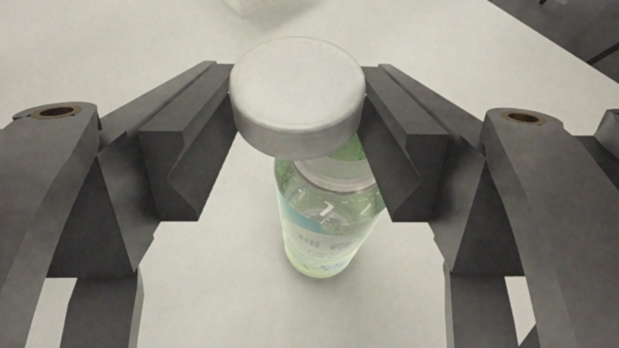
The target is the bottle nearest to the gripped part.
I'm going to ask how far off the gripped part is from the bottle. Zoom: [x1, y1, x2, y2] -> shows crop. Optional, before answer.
[90, 0, 430, 340]
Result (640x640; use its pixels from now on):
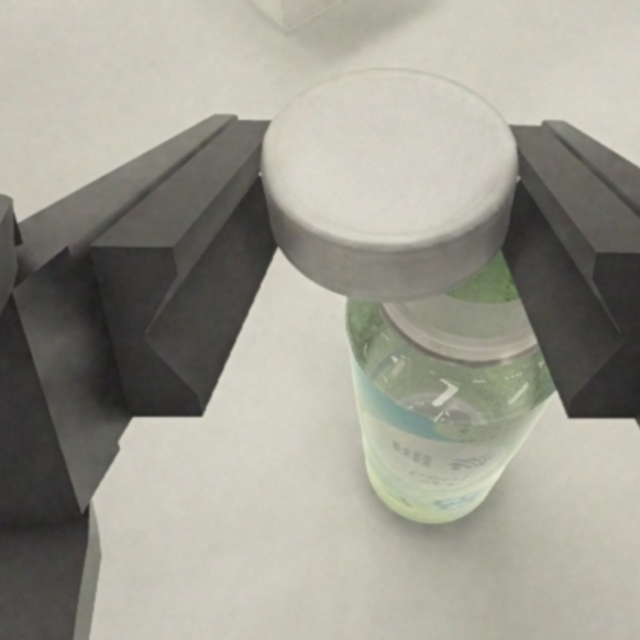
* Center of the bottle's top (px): (482, 227)
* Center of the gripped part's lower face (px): (390, 204)
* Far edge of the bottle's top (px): (487, 151)
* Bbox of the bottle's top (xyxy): [387, 151, 577, 312]
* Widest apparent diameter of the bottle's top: 192 px
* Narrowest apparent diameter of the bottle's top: 159 px
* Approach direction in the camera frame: [-0.03, 0.43, 0.90]
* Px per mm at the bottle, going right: 5.5
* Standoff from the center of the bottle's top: 7.6 mm
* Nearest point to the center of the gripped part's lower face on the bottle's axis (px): (488, 201)
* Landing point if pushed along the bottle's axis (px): (390, 229)
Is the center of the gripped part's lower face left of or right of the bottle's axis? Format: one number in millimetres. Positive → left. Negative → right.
16.5
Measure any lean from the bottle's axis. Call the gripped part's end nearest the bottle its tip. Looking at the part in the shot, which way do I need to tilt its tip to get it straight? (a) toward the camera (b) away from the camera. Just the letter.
b
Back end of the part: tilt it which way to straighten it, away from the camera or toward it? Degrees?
Toward the camera, 6.4°
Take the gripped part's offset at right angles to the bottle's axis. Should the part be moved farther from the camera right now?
Yes
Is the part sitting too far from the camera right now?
No
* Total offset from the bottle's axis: 16.7 mm
